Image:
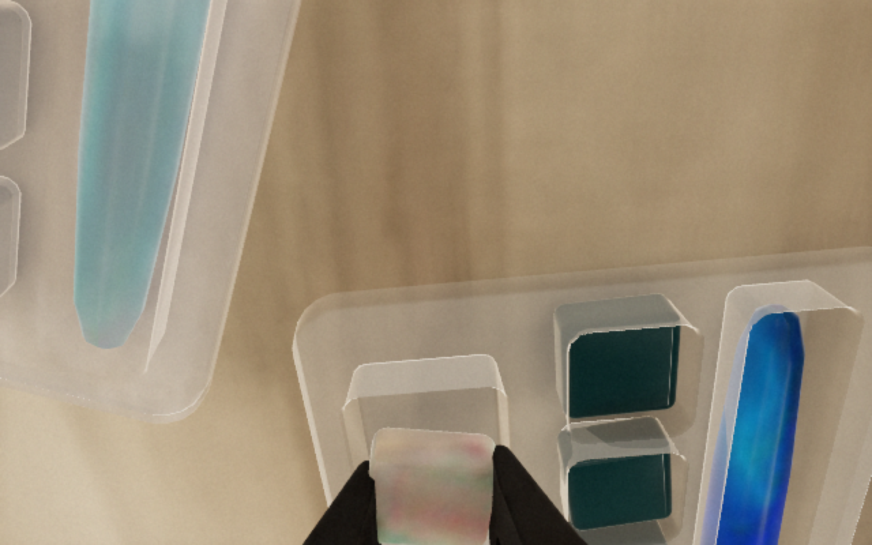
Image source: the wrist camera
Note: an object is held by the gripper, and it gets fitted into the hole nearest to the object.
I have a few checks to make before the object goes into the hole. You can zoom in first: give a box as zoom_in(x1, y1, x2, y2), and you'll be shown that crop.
zoom_in(290, 265, 570, 545)
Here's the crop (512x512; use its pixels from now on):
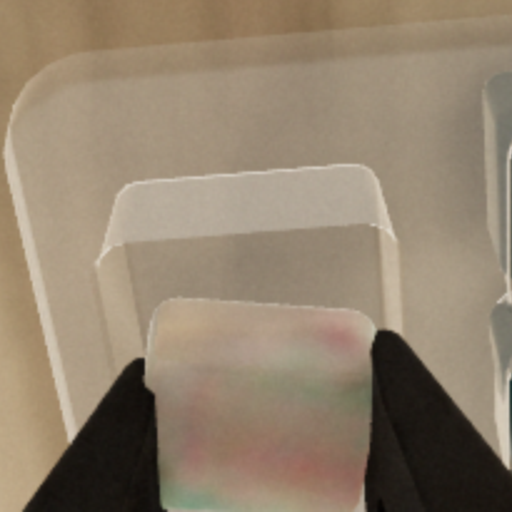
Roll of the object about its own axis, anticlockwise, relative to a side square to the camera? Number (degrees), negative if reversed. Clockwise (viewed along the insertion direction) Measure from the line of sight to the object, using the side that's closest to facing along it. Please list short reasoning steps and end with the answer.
Across its leading end, its midline runs from (150, 363) to (362, 377)
Square to the camera, that would run from (150, 371) to (363, 369)
So it's rolled about 6° clockwise
Answer: -6
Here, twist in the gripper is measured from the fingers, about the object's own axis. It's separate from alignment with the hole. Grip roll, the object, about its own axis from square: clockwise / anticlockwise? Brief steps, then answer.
Across its leading end, its midline runs from (150, 363) to (362, 377)
Square in the fingers, that would run from (150, 372) to (363, 369)
So it's rolled about 6° clockwise
Answer: Clockwise
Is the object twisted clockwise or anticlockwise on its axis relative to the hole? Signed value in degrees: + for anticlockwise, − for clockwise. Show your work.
Across its leading end, its midline runs from (150, 363) to (362, 377)
Matched to the hole, that would run from (150, 378) to (362, 362)
So it's rolled about 10° clockwise
Answer: -10
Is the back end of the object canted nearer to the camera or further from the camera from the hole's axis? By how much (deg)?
Nearer, 2°
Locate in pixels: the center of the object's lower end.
(256, 370)
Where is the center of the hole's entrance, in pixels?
(256, 345)
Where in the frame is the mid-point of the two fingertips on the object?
(263, 392)
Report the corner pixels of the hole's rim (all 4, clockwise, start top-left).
(88, 248), (400, 223), (408, 433), (129, 454)
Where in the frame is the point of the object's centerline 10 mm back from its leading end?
(257, 449)
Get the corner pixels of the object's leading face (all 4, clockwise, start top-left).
(155, 286), (375, 301), (350, 448), (145, 435)
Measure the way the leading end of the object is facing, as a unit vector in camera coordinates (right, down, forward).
[-0.01, -0.42, 0.91]
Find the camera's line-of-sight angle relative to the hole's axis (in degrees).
43°
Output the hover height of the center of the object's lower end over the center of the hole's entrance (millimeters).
3.1 mm
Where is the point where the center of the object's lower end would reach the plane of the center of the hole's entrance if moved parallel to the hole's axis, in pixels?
(256, 348)
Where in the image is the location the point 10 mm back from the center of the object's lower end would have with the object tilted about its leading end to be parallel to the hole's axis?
(257, 452)
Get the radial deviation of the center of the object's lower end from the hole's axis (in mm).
0.3 mm
